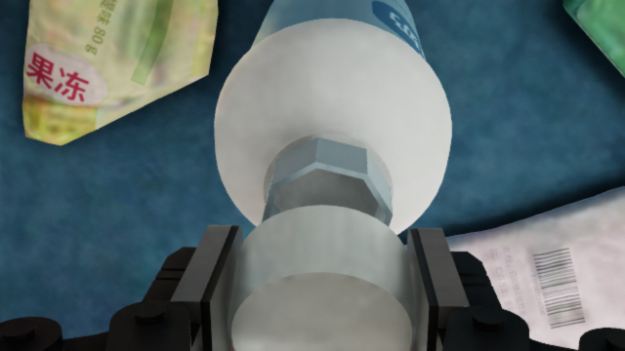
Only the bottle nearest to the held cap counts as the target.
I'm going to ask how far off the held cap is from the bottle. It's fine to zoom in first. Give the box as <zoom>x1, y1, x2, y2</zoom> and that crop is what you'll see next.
<zoom>180, 81, 450, 351</zoom>
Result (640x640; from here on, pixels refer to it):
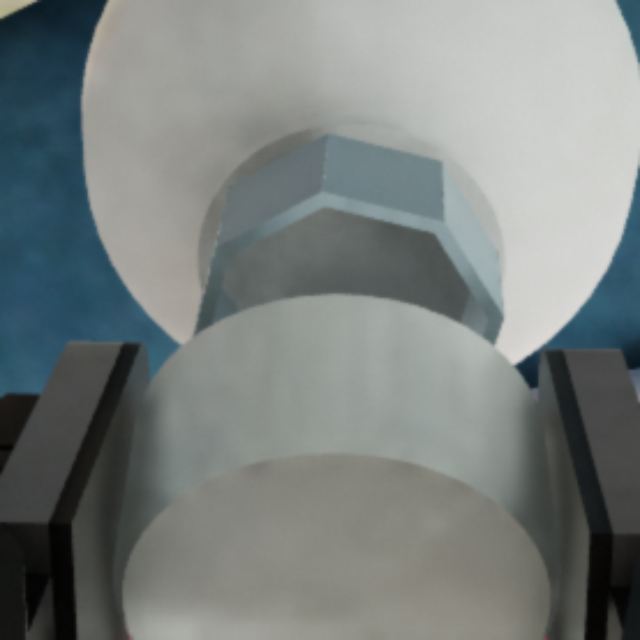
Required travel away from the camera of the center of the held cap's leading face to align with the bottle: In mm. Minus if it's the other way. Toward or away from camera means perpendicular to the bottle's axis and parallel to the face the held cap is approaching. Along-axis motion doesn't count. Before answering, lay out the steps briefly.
Leading end at (338, 452), bottle at (345, 334)
Gap along the axis ≈ 17.7 mm
Pushed straight on, it lands at (345, 350)
Its miss has a component of 15.6 px further from the camera
Scale that way ≈ 8.96 px/mm
Offset = 15.6 / 8.96 = 1.7 mm
=> -1.7
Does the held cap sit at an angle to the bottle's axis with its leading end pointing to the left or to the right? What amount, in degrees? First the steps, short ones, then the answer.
Leading end at (338, 452)
10 mm back along its center line: (337, 538)
If it were straight, that would be at (334, 520)
The difference has a component of 4.6 px to the right
At about 12.09 px/mm, that's 4.6 / 12.09 = 0.4 mm
Its back end leans asin(0.4 / 10) = 2° that way, so its leading end points to the left
=> Left, 2°
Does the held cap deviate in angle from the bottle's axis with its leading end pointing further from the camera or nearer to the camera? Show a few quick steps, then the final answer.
If it were straight, the held cap would be seen about 34° from end-on
It's seen about 45° from end-on
Its back end leans 45 - 34 = 11° further from the camera, so its leading end points nearer to the camera
=> Nearer
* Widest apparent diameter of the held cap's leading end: 411 px
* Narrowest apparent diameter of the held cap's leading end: 295 px
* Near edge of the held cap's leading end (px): (351, 294)
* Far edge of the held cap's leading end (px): (327, 590)
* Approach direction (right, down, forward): [0.05, -0.44, 0.90]
